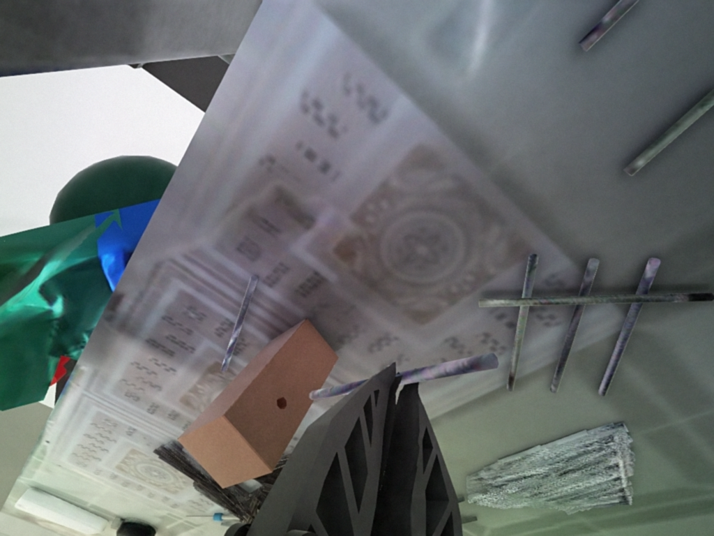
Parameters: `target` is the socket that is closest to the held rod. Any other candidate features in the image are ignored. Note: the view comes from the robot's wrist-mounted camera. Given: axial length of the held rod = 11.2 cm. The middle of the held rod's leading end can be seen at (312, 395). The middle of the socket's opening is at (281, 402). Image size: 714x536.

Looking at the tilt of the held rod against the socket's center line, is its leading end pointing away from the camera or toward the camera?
Away
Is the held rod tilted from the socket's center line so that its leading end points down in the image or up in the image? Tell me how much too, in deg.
Up, 6°
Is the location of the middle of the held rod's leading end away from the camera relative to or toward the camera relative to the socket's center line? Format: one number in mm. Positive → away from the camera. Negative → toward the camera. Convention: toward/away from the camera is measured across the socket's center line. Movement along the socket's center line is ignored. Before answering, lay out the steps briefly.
Leading end at (312, 395), socket at (281, 402)
Gap along the axis ≈ 21.5 mm
Pushed straight in, it lands at (287, 407)
Its miss has a component of 3.9 px away from the camera
Scale that way ≈ 1.41 px/mm
Offset = 3.9 / 1.41 = 2.8 mm
Final answer: 2.8
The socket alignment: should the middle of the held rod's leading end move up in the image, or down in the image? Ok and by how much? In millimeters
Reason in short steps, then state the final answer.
Leading end at (312, 395), socket at (281, 402)
Gap along the axis ≈ 21.5 mm
Pushed straight in, it lands at (287, 407)
Its miss has a component of 6.3 px down in the image
Scale that way ≈ 1.84 px/mm
Offset = 6.3 / 1.84 = 3.4 mm
Final answer: Up, 3.4 mm
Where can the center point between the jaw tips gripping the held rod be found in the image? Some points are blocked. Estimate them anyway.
(406, 373)
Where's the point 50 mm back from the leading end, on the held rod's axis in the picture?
(367, 384)
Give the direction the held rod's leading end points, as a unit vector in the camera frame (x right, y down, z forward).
[-0.57, 0.37, 0.73]
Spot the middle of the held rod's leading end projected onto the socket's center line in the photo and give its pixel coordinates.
(307, 390)
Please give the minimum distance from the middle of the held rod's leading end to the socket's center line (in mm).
4.4 mm
